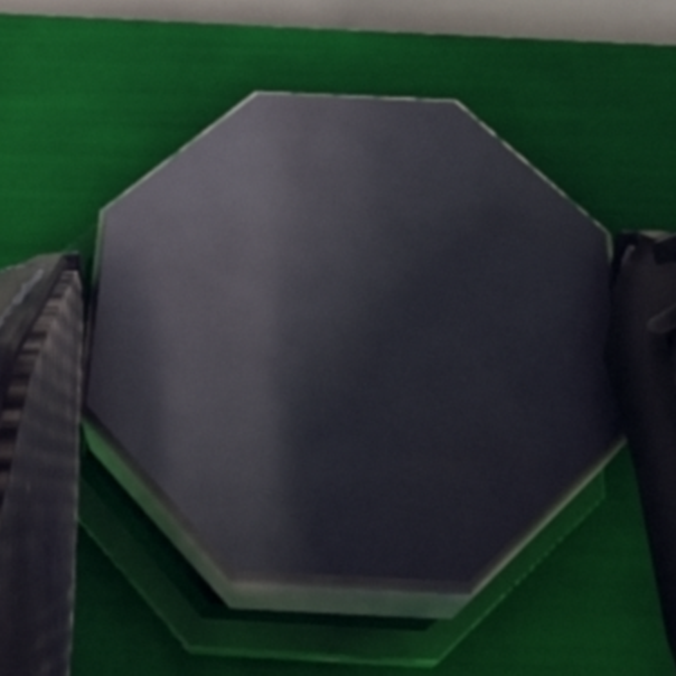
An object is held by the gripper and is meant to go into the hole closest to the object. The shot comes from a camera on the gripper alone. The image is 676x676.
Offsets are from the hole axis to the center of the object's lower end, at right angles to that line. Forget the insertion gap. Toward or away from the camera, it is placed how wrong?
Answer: Too much toward the camera
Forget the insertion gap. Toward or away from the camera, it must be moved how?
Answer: Away from the camera
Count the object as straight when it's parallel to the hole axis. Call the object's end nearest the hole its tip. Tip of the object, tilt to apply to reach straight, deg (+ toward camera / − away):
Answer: -3°
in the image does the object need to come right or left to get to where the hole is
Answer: left
